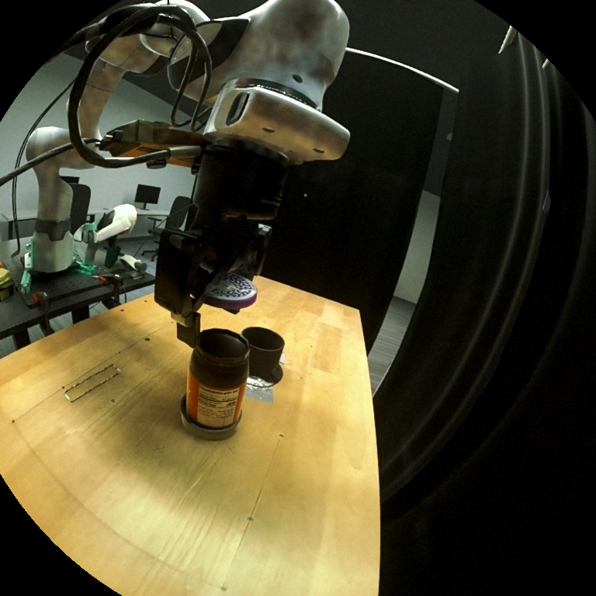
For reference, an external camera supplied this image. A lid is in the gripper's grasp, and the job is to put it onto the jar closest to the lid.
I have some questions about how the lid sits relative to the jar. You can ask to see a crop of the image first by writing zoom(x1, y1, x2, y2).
zoom(150, 240, 280, 370)
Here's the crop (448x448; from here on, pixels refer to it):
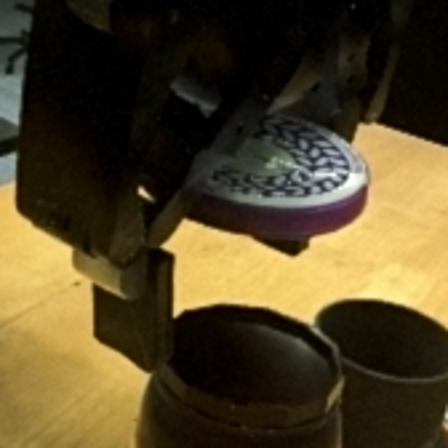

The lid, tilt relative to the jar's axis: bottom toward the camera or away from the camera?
Away

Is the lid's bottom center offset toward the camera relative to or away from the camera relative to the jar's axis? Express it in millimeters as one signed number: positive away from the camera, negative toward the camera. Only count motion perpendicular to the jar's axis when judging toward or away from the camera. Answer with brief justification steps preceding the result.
Bottom at [250, 175], jar at [252, 350]
Gap along the axis ≈ 59.8 mm
Pushed straight on, it lands at [219, 357]
Its miss has a component of 11.7 px toward the camera
Scale that way ≈ 1.72 px/mm
Offset = 11.7 / 1.72 = 6.8 mm
Answer: -6.8
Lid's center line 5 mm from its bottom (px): [253, 159]
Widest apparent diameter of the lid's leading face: 240 px
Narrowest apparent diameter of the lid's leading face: 108 px
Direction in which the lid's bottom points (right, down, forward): [-0.30, 0.87, 0.39]
